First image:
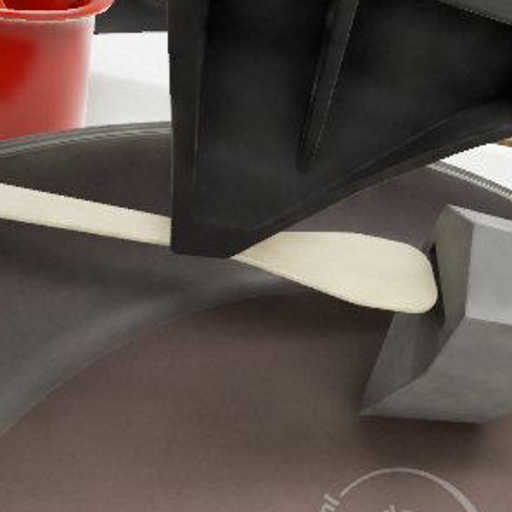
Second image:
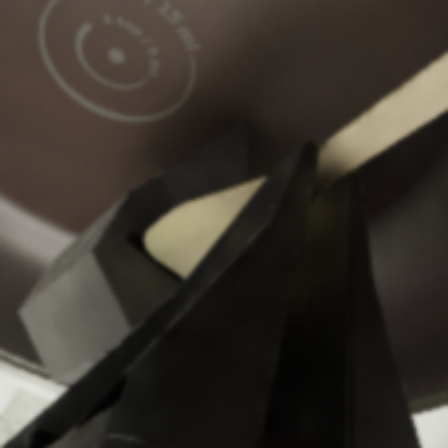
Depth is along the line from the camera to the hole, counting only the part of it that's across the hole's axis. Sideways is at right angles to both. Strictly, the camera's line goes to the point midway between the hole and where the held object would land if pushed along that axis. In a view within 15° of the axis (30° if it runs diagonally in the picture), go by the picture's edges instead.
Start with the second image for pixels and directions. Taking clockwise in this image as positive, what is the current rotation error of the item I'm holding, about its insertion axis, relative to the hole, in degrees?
-7°
